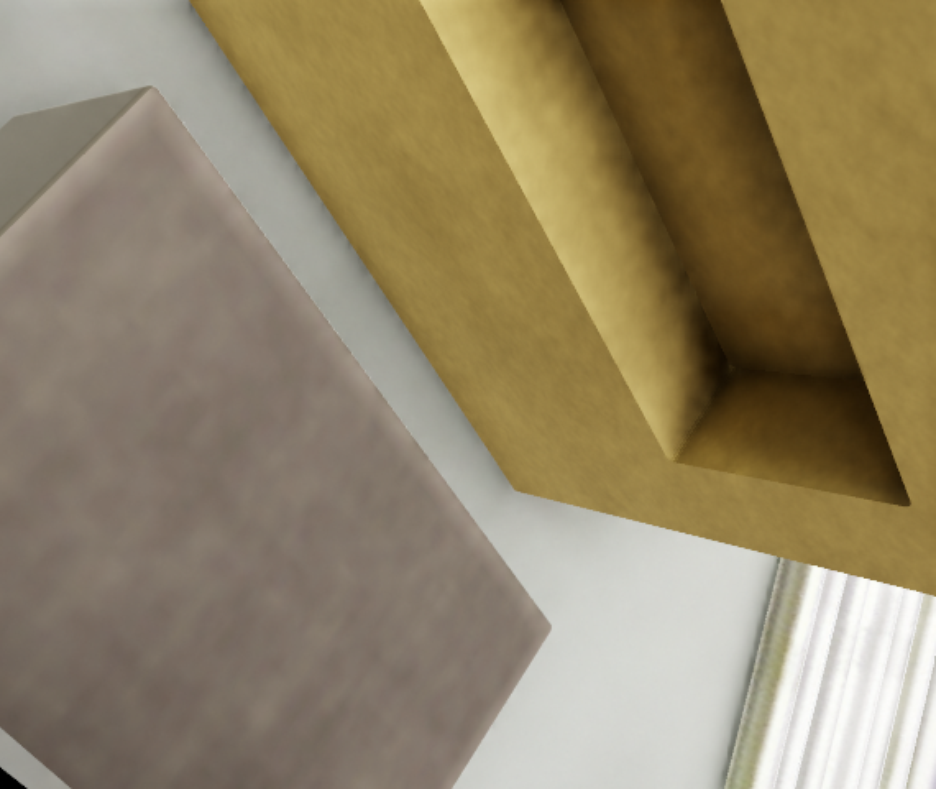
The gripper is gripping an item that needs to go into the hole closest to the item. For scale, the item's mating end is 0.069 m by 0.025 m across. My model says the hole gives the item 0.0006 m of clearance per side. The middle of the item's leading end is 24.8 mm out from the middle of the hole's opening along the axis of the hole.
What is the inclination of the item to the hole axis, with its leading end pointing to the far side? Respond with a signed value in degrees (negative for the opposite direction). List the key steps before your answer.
If it were straight, the item would be seen about 69° from end-on
It's seen about 69° from end-on
Its tail end leans 69 - 69 = 0°
Answer: 0
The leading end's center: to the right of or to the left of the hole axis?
Left
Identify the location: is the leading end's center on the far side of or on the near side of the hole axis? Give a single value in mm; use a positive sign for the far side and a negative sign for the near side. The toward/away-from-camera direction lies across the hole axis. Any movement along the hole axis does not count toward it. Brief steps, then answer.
Leading end at (307, 389), hole at (656, 220)
Gap along the axis ≈ 24.8 mm
Pushed straight in, it lands at (450, 219)
Its miss has a component of 123.8 px to the far side
Scale that way ≈ 6.3 px/mm
Offset = 123.8 / 6.3 = 19.7 mm
Answer: 19.7
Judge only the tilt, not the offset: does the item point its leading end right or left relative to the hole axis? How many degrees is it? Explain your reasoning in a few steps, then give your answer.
Leading end at (307, 389)
30 mm back along its center line: (104, 642)
If it were straight, that would be at (98, 637)
The difference has a component of 7.1 px right
At about 11.52 px/mm, that's 7.1 / 11.52 = 0.6 mm
Its tail end leans asin(0.6 / 30) = 1° that way, so its leading end points left
Answer: Left, 1°
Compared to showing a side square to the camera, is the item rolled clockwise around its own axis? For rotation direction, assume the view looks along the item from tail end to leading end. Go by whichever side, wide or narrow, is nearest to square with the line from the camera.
Yes
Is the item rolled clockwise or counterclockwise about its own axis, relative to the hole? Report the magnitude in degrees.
0°
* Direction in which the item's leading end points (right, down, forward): [0.59, -0.73, 0.35]
